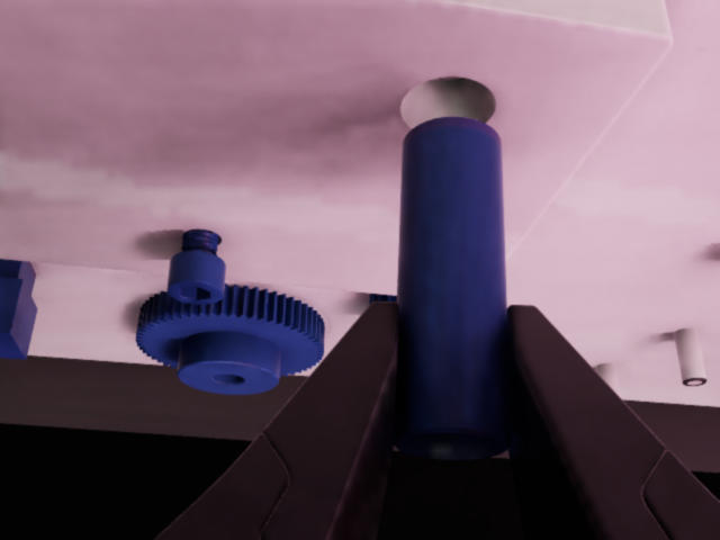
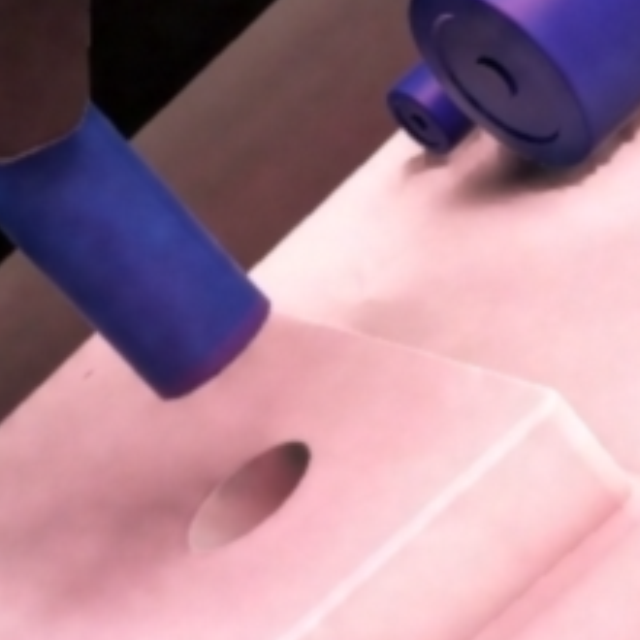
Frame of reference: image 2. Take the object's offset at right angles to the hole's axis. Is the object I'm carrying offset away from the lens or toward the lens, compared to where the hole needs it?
It's offset away from the lens.

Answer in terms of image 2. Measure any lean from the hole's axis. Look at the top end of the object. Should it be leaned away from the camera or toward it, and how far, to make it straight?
Toward the camera, 2 degrees

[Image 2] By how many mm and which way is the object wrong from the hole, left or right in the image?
8.0 mm right

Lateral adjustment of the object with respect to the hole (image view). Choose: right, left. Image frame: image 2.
Left

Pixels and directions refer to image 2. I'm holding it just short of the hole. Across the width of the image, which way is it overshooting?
To the right.
